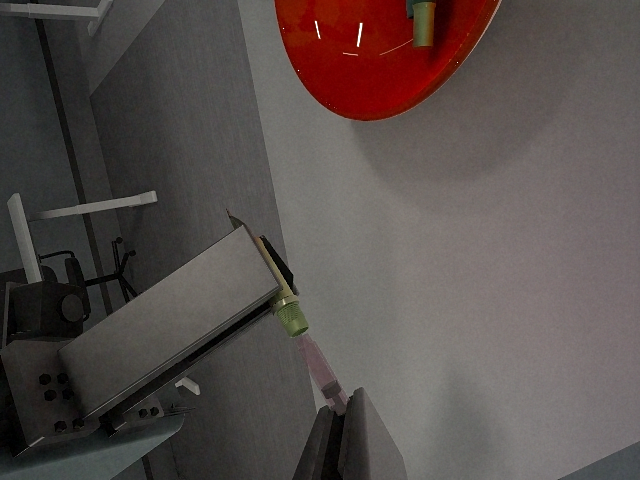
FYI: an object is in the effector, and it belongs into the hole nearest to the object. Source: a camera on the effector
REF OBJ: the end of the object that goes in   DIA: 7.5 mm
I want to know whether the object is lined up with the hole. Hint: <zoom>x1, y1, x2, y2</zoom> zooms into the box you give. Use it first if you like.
<zoom>220, 300, 360, 440</zoom>
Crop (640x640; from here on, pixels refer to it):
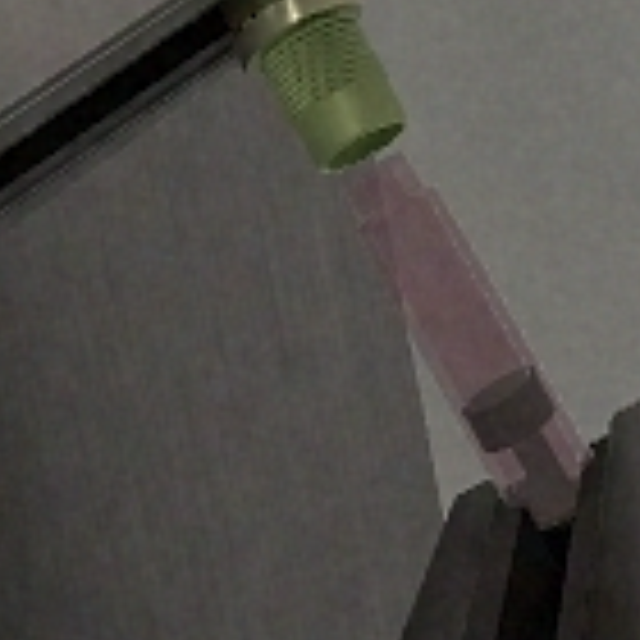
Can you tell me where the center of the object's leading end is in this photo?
[373, 170]
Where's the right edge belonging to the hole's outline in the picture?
[404, 124]
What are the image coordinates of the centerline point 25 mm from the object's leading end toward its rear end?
[532, 450]
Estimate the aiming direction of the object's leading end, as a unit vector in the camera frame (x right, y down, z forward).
[-0.50, -0.87, 0.01]
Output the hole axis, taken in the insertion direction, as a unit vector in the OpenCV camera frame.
[-0.50, -0.79, 0.36]
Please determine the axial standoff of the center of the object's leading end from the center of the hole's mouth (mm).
3 mm
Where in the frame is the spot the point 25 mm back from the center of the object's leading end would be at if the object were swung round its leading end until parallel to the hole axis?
[537, 464]
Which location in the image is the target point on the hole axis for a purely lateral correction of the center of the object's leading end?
[384, 180]
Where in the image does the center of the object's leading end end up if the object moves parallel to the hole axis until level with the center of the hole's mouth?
[354, 135]
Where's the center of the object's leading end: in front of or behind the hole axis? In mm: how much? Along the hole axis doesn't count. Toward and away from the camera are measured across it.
in front, 5 mm
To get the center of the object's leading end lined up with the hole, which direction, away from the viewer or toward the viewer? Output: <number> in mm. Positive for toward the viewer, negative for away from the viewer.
-5
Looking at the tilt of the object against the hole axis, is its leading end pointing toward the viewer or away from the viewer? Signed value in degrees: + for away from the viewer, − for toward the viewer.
-20.7
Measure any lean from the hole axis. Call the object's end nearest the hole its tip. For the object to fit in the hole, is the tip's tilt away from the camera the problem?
No
